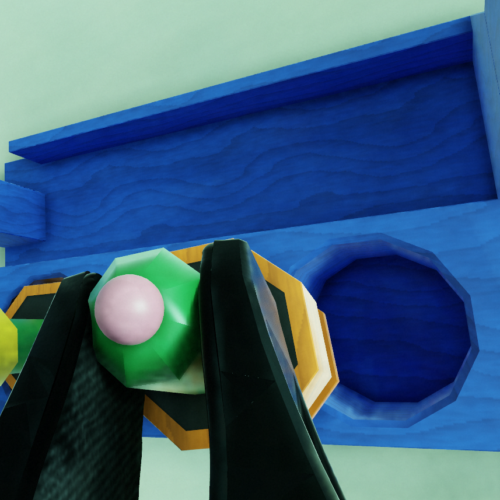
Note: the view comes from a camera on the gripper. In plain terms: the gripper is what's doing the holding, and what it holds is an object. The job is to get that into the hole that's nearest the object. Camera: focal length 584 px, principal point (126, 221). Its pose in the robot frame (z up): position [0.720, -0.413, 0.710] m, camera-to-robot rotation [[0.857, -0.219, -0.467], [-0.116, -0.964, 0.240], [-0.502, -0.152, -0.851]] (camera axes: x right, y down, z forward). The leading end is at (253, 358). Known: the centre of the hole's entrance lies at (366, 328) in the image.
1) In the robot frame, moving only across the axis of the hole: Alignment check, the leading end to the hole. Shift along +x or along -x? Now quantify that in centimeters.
+x, 2.8 cm
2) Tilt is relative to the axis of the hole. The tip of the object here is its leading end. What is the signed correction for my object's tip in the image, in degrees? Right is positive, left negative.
6°
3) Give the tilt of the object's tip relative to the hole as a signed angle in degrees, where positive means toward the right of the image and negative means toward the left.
-6°
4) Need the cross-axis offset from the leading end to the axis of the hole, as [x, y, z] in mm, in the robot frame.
[28.3, 4.1, 0.0]
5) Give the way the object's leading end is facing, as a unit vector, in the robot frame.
[-0.12, -0.12, -0.99]
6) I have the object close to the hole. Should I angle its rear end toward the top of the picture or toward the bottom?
Bottom
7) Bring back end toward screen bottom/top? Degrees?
Toward screen bottom, 8°
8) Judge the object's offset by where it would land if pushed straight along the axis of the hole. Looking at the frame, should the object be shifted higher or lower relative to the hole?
Higher
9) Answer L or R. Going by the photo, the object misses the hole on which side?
L
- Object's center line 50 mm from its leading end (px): (195, 335)
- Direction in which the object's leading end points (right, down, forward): [0.41, 0.29, 0.87]
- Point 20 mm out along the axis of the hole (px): (352, 328)
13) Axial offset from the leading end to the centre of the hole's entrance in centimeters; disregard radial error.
Can't tell exactly from nearly end-on: probably 0 to 1.6 cm. A side view would settle it.
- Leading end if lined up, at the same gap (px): (362, 328)
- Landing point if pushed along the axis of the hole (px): (259, 357)
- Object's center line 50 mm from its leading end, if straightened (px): (169, 371)
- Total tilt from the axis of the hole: 10°
